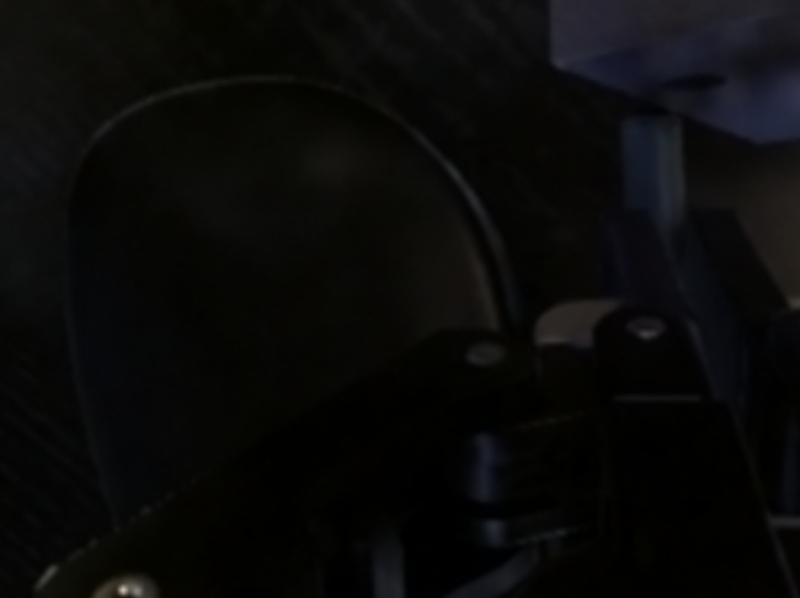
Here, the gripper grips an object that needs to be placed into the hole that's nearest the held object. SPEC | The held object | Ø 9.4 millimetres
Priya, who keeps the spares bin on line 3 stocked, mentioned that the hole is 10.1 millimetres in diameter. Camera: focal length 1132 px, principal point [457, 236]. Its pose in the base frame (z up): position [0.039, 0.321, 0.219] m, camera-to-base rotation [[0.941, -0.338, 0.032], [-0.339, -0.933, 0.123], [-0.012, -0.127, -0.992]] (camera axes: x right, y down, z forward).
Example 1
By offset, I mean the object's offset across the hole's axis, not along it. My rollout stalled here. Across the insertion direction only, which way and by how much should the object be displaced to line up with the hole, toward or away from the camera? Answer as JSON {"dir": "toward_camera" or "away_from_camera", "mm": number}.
{"dir": "toward_camera", "mm": 3.2}

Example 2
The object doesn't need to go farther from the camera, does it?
No, it doesn't.

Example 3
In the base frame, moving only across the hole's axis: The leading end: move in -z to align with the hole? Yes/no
No

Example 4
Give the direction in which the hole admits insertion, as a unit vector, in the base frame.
[0.32, 0.95, 0.00]

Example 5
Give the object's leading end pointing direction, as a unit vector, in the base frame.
[0.31, 0.95, 0.02]

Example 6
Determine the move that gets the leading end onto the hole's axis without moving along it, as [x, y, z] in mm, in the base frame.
[6.0, -2.0, 4.5]

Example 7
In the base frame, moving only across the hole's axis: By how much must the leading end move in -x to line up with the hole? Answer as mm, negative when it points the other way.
-6.0
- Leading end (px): [649, 110]
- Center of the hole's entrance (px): [694, 83]
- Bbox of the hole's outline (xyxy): [661, 74, 727, 91]
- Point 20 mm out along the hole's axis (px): [700, 210]
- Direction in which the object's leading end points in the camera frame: [-0.03, -0.99, 0.11]
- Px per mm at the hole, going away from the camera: 1.6
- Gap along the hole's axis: 3.0 mm
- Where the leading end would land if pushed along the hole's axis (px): [648, 91]
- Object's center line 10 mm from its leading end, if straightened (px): [652, 172]
